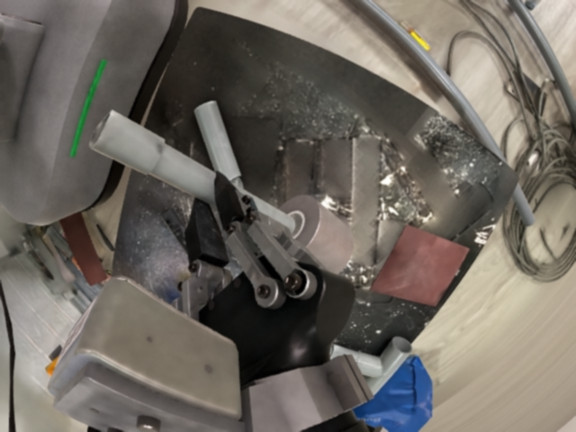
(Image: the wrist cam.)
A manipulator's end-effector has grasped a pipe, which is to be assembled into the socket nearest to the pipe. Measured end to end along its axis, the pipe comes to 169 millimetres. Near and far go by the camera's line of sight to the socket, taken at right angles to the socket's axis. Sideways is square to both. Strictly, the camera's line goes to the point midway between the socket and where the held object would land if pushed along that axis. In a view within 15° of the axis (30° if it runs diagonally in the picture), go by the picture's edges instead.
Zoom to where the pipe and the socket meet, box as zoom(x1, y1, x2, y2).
zoom(240, 170, 340, 270)
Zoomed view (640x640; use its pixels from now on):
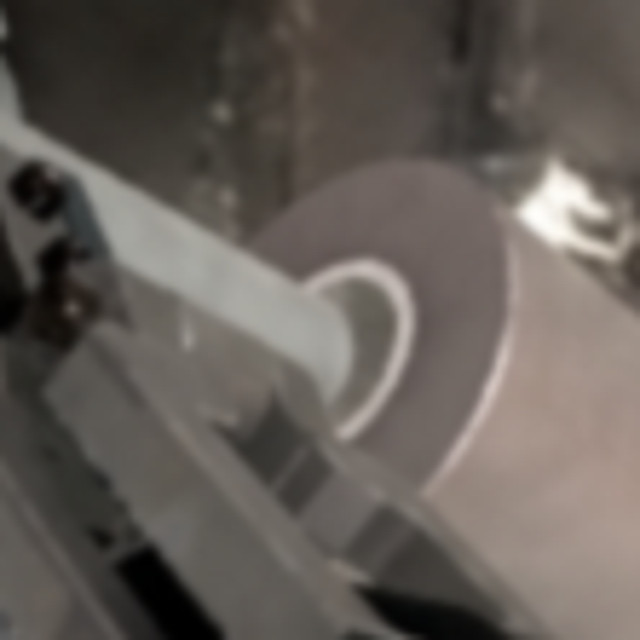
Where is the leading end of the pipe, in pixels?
x=289, y=367
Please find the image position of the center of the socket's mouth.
x=320, y=361
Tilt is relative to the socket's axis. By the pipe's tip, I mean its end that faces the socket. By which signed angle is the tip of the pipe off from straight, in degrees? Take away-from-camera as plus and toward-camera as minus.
+9°
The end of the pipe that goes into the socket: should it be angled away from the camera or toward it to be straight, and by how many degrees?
Toward the camera, 9°
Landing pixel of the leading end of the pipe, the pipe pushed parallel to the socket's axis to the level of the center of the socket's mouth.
x=308, y=379
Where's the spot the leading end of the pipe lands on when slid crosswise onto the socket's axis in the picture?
x=301, y=348
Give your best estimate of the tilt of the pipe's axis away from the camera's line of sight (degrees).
44
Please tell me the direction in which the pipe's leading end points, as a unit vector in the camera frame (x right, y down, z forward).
[0.61, 0.35, 0.72]
